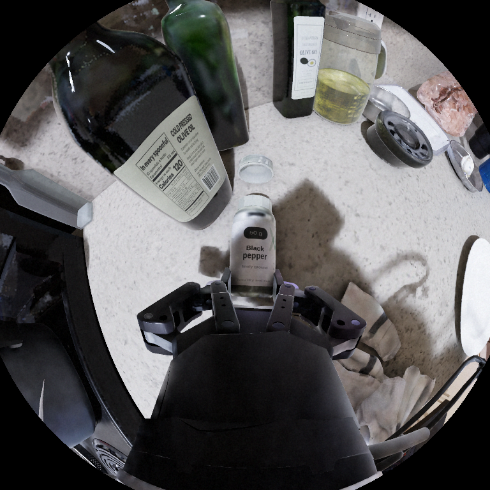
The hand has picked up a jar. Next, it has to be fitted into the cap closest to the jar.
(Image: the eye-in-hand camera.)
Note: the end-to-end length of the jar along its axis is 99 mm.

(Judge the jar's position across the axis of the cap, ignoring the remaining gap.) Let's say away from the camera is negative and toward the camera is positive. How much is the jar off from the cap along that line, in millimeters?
-4.5 mm
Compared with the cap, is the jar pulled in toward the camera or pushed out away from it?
Pushed out
